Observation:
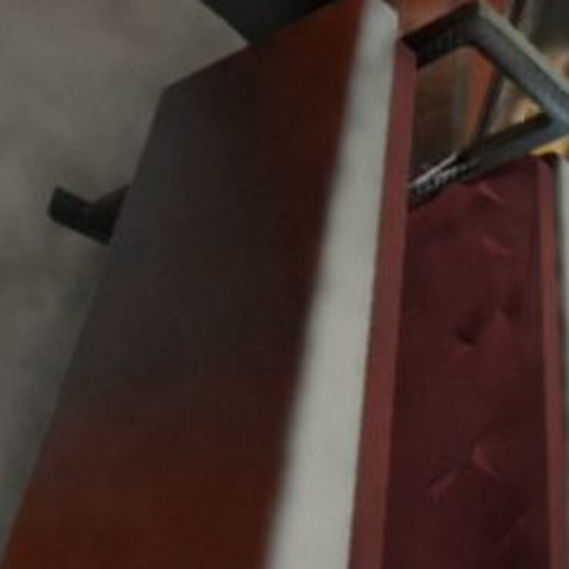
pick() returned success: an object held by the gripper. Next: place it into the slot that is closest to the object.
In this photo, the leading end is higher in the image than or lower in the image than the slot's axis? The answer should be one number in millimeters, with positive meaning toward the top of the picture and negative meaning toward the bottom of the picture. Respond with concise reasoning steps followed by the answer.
Leading end at (145, 251), slot at (126, 238)
Gap along the axis ≈ 2.2 mm
Pushed straight in, it lands at (132, 257)
Its miss has a component of 20.1 px toward the bottom of the picture
Scale that way ≈ 10.36 px/mm
Offset = 20.1 / 10.36 = 1.9 mm
Answer: -1.9
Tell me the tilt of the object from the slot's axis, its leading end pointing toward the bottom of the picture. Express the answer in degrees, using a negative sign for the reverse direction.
1
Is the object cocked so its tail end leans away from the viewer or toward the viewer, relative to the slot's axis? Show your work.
Leading end at (145, 251)
30 mm back along its center line: (385, 134)
If it were straight, that would be at (365, 154)
The difference has a component of 29.3 px away from the viewer
At about 7.81 px/mm, that's 29.3 / 7.81 = 3.8 mm
Its tail end leans asin(3.8 / 30) = 7° that way, so its leading end points toward the viewer
Answer: Away
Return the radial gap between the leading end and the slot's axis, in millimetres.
2.0
